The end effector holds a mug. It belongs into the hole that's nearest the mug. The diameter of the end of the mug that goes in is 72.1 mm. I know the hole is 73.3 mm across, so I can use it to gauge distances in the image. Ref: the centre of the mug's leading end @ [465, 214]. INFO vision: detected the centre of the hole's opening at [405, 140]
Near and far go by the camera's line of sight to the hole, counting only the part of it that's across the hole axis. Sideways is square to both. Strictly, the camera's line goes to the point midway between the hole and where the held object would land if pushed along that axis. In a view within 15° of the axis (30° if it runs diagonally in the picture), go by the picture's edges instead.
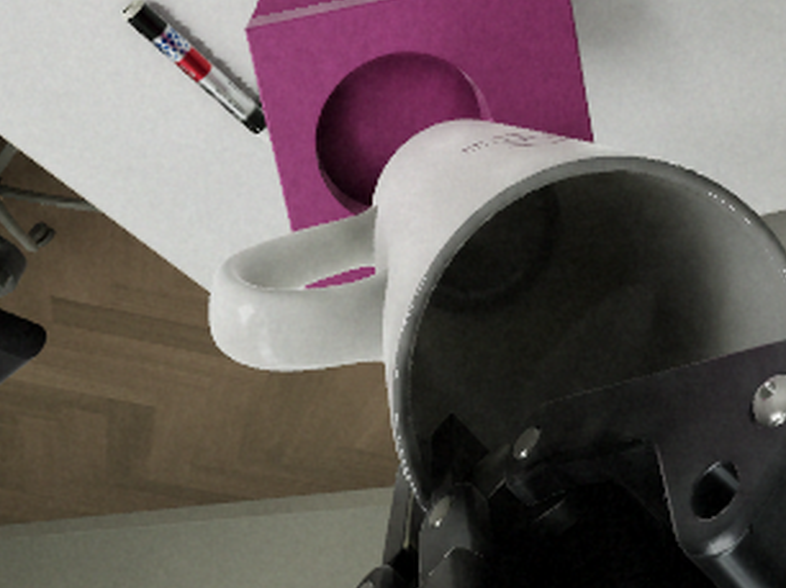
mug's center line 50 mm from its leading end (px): [503, 255]
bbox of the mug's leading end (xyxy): [370, 119, 556, 310]
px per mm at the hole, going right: 2.5
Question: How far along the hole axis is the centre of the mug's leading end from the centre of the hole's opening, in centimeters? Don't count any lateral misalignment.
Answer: Can't tell exactly at this size: about 1.80 to 4.80 cm. A closer look would help.
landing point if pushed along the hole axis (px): [447, 184]
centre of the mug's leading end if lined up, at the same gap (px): [419, 165]
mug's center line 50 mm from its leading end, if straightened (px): [505, 278]
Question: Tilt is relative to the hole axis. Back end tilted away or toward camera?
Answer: toward
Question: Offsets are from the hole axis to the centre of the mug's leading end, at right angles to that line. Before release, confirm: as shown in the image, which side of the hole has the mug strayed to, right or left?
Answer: Right
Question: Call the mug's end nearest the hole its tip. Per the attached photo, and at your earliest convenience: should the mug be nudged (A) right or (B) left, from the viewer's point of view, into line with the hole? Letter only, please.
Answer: B
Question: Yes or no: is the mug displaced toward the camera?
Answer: No
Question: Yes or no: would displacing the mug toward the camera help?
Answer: Yes
